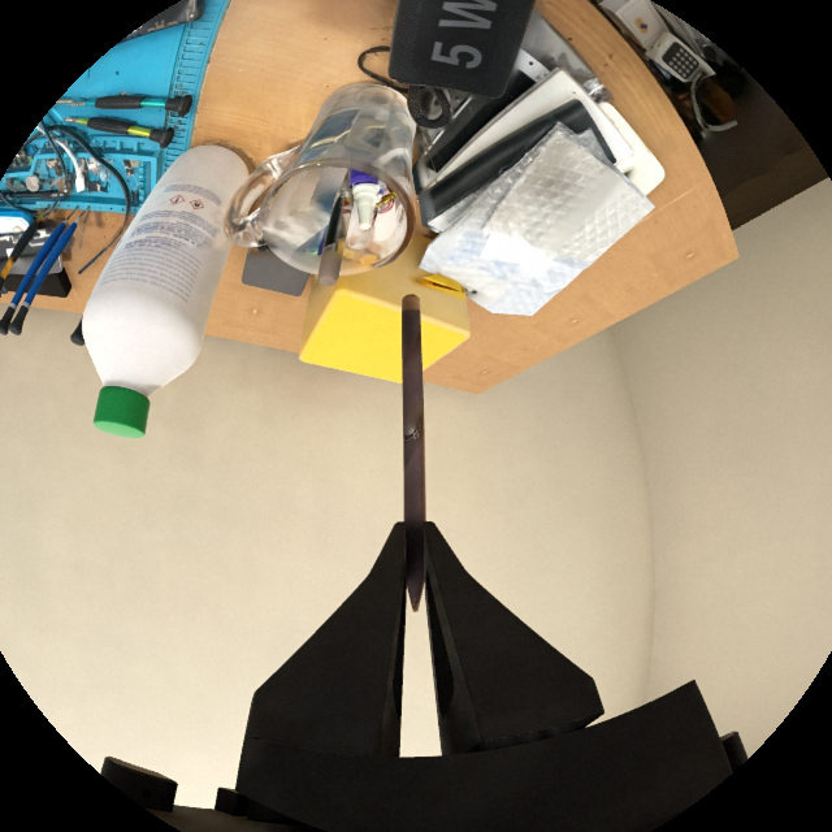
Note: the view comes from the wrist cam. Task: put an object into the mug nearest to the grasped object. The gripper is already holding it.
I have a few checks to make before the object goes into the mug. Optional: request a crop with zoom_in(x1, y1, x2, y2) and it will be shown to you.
zoom_in(170, 0, 660, 490)
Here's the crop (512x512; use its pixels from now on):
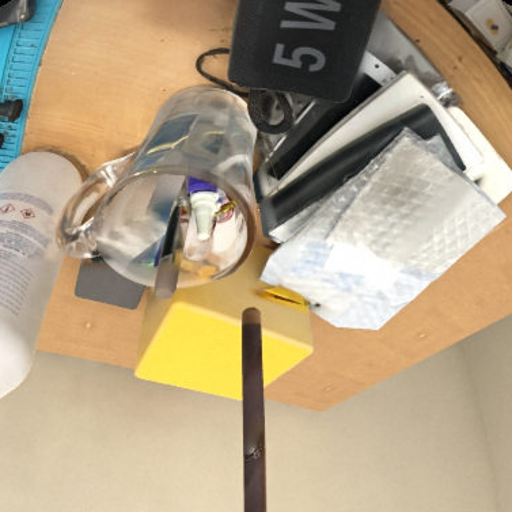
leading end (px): (251, 311)
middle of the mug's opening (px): (172, 237)
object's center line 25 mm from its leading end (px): (252, 361)
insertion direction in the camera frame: [-0.03, -0.94, 0.33]
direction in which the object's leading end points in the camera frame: [-0.02, -0.95, 0.31]
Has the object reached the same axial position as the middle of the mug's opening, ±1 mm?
no
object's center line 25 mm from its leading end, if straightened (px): (252, 361)
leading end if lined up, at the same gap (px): (163, 283)
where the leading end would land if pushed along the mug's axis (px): (250, 264)
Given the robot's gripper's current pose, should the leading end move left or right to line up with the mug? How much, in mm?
35.9 mm left
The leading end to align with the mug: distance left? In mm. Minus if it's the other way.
+35.9
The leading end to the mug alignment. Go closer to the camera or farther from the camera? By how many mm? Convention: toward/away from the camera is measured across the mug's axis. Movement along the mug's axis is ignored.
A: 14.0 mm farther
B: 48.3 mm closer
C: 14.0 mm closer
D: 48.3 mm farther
C
